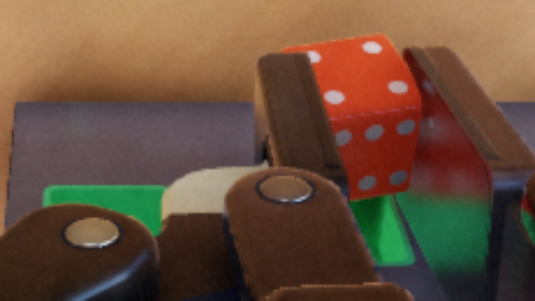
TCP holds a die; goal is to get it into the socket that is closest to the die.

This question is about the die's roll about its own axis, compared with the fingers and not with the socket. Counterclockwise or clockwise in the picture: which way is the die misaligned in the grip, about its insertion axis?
counterclockwise
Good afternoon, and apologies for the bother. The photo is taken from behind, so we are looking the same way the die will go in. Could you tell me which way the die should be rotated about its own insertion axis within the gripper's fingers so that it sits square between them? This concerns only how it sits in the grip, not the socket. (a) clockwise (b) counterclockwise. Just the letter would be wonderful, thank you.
a
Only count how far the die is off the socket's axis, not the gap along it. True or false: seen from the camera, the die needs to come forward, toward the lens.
True
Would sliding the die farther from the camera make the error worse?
Yes
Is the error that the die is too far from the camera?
Yes
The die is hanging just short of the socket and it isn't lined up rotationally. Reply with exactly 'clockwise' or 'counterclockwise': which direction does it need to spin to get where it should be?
clockwise
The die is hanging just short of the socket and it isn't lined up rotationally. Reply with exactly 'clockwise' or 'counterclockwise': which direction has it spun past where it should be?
counterclockwise
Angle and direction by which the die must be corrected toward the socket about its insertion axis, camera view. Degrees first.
12° clockwise
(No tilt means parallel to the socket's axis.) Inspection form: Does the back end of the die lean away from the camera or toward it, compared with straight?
The back end leans 8° toward the camera.
